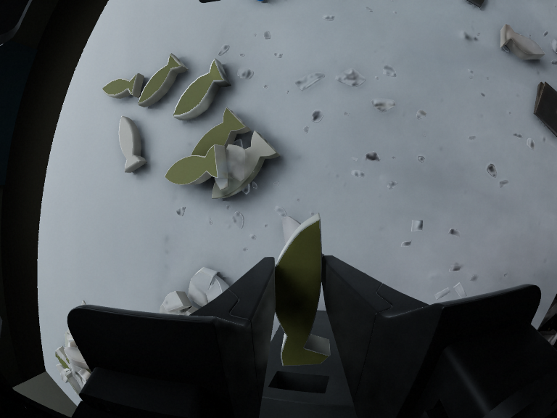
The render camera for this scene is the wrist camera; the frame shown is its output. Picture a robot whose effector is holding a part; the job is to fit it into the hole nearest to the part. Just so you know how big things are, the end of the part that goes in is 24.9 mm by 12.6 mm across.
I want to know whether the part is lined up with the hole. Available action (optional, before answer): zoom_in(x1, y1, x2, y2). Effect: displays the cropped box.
zoom_in(190, 158, 450, 418)
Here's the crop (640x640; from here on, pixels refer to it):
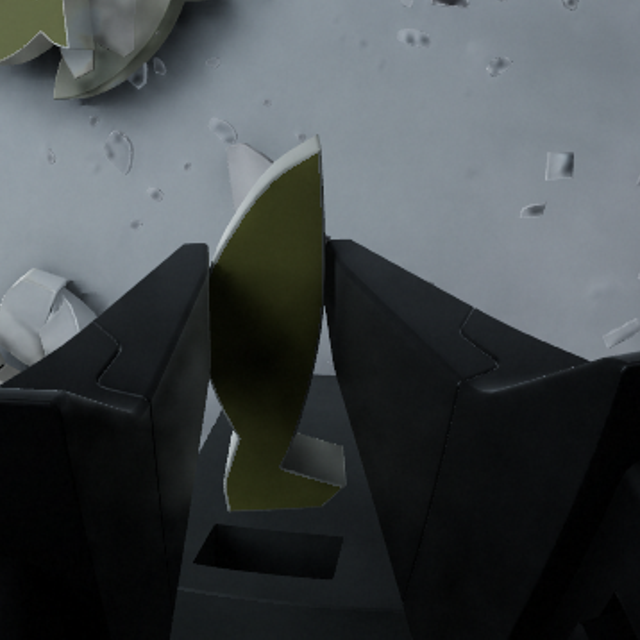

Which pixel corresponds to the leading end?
(276, 492)

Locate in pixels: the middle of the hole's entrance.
(270, 551)

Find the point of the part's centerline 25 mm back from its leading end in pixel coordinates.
(279, 369)

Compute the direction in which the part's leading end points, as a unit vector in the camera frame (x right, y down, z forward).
[0.01, 1.00, 0.08]

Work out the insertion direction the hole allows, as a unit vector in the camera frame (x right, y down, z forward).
[0.00, 1.00, 0.05]

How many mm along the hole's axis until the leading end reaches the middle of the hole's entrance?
14 mm

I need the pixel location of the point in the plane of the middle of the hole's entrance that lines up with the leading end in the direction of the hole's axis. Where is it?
(273, 552)

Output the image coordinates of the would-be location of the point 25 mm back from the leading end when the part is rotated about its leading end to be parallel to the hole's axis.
(281, 367)

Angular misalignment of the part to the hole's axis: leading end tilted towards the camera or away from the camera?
Away

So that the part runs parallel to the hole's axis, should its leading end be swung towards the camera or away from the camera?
Towards

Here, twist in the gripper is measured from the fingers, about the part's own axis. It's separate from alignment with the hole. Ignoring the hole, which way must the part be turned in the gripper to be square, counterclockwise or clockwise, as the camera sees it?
It must be turned counterclockwise in the gripper.

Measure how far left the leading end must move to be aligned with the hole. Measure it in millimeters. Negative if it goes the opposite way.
1

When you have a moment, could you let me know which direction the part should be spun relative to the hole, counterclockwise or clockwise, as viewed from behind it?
Clockwise

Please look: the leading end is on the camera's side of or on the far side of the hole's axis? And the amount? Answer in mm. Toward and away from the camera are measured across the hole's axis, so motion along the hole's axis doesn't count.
0 mm
